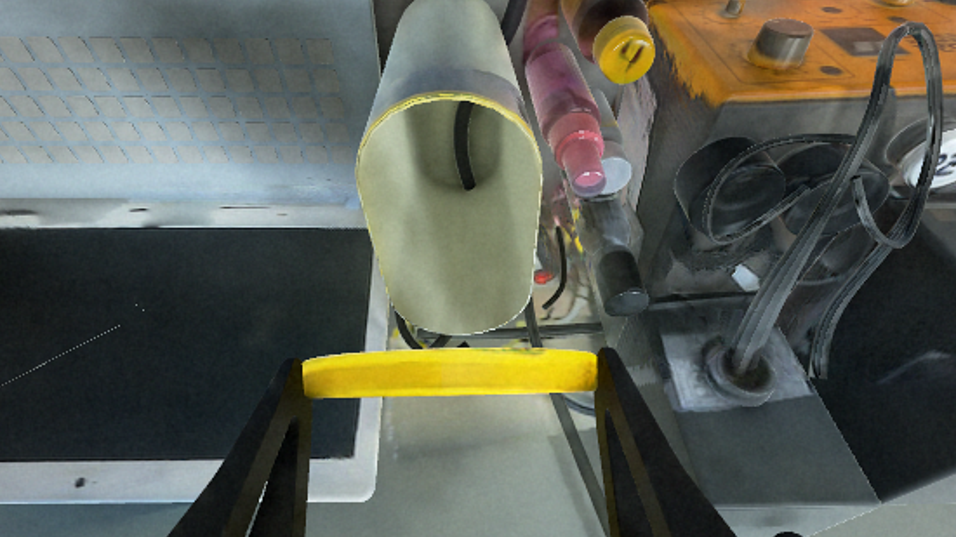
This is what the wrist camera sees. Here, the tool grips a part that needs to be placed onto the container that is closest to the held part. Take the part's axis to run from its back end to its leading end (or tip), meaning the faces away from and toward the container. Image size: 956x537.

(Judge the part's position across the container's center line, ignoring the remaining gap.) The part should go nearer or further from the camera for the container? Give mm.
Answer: Further, 5 mm.
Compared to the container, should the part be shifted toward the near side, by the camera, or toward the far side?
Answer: Toward the far side, 5 mm.
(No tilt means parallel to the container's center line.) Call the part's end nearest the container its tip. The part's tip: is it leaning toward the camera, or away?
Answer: toward
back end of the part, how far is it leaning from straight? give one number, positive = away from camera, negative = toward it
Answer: +26°
